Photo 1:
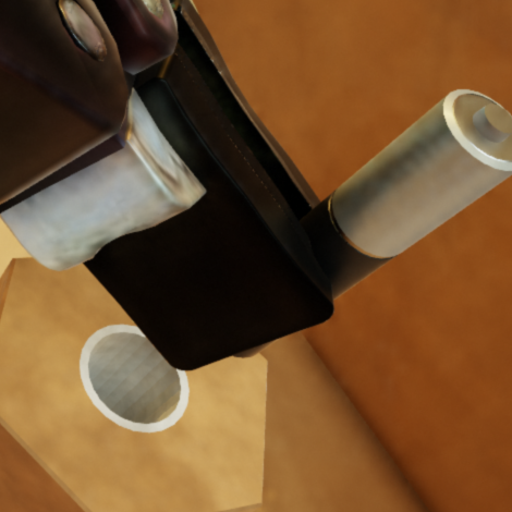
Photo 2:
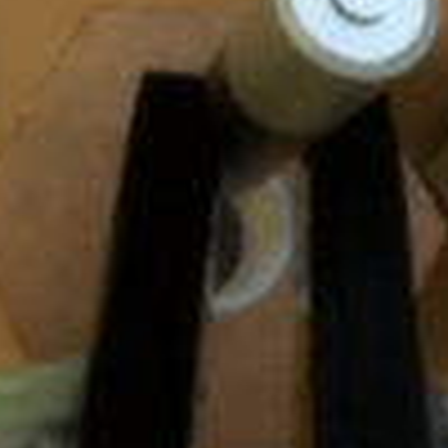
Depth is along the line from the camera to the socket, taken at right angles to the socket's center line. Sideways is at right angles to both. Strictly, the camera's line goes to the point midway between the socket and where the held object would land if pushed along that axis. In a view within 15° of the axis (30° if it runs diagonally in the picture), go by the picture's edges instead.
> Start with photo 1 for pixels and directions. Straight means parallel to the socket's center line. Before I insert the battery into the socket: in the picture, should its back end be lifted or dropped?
Lifted
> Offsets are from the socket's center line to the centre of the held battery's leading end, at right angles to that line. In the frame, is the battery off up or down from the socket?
down
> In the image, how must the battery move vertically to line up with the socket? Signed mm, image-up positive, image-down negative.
+4.2 mm
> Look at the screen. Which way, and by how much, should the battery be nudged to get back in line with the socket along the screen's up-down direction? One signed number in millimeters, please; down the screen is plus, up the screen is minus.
-4.2 mm
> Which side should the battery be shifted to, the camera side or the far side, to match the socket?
The camera side, 3.9 mm.
